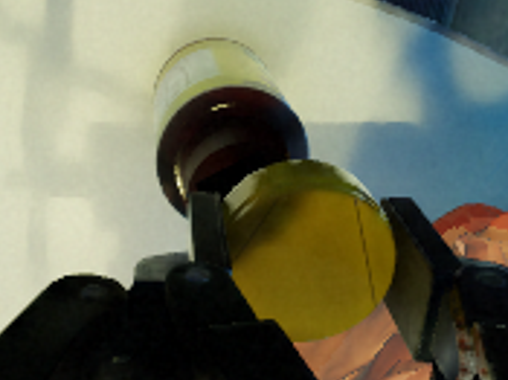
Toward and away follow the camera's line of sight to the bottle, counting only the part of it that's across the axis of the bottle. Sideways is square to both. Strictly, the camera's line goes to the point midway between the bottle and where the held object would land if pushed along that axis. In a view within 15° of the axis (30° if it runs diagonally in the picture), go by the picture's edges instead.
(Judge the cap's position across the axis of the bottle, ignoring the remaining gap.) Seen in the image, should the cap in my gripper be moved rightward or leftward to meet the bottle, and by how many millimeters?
Leftward, 9 mm
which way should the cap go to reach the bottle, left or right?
left
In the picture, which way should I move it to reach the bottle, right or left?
left
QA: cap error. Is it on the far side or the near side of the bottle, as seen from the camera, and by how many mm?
Near side, 2 mm
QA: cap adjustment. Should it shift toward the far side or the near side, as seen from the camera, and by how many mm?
Far side, 2 mm
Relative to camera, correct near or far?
Far
